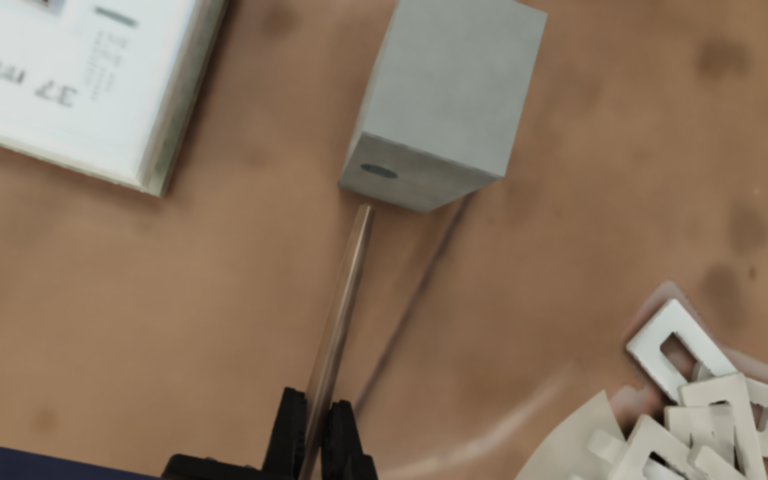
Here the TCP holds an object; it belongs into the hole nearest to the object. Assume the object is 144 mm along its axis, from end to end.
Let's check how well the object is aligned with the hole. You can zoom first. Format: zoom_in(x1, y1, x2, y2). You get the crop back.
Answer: zoom_in(270, 150, 460, 340)
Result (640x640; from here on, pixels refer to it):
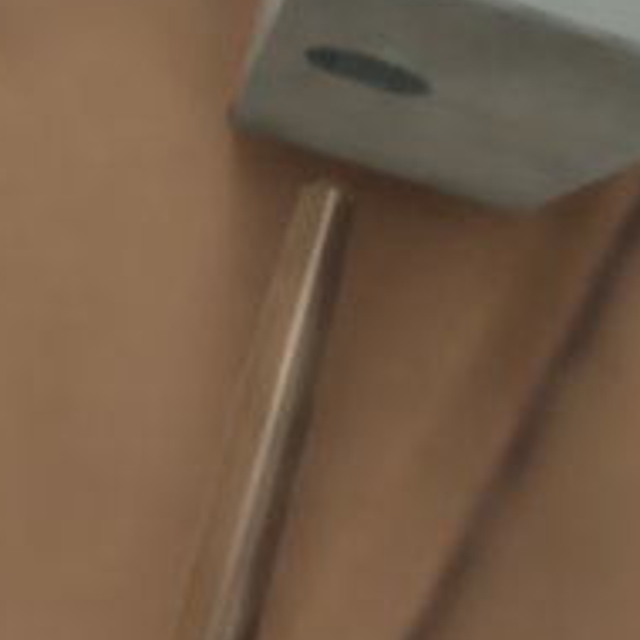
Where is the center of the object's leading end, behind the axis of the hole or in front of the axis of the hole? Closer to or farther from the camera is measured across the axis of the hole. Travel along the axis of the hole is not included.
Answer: Behind
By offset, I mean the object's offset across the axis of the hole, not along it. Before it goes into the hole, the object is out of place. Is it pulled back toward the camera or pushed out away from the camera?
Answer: Pushed out
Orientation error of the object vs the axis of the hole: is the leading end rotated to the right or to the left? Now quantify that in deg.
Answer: Left, 1°
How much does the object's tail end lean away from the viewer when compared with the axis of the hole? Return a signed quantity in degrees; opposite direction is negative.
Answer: 0
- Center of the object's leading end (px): (334, 182)
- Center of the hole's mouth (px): (370, 72)
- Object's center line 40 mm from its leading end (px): (228, 582)
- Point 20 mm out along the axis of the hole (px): (312, 271)
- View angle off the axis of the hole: 78°
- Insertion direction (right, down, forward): [0.27, -0.96, 0.10]
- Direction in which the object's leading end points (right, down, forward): [0.25, -0.96, 0.09]
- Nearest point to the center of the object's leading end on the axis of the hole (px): (339, 176)
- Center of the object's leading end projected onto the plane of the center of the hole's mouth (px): (364, 80)
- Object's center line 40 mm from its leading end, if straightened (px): (219, 579)
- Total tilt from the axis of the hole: 1°
